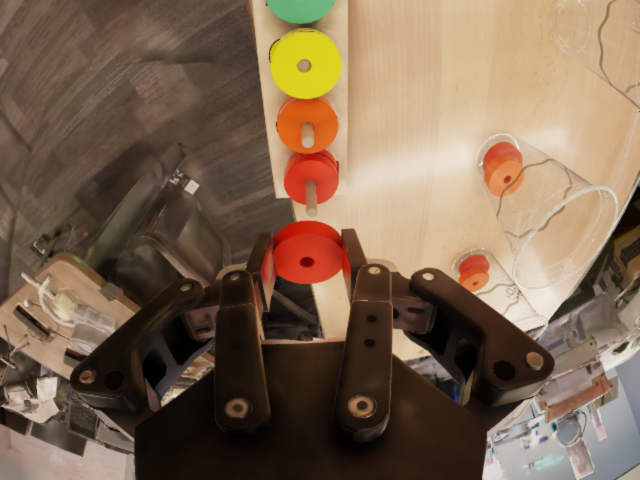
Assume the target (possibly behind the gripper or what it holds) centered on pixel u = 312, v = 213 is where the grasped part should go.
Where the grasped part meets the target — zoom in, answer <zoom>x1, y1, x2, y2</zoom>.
<zoom>250, 180, 370, 300</zoom>
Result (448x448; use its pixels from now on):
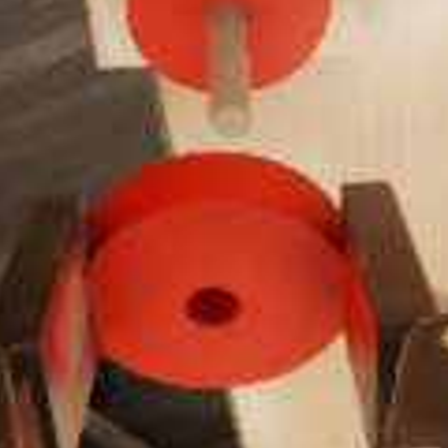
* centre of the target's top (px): (232, 124)
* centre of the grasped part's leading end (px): (214, 250)
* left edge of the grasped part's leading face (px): (83, 256)
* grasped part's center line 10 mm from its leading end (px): (216, 303)
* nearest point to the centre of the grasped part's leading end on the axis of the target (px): (240, 257)
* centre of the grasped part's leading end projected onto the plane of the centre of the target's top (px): (209, 117)
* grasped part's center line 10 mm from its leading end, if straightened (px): (217, 303)

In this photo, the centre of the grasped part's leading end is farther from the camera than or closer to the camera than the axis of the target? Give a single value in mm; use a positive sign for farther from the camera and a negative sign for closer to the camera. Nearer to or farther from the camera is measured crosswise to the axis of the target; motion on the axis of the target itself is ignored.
-1.6

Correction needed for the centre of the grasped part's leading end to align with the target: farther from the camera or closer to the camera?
farther

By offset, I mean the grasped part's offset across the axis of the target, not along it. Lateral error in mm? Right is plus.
-3.5 mm

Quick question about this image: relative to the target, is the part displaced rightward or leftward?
It's displaced leftward.

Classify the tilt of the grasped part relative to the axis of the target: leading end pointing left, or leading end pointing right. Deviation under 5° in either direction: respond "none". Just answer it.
none
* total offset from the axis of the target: 3.9 mm
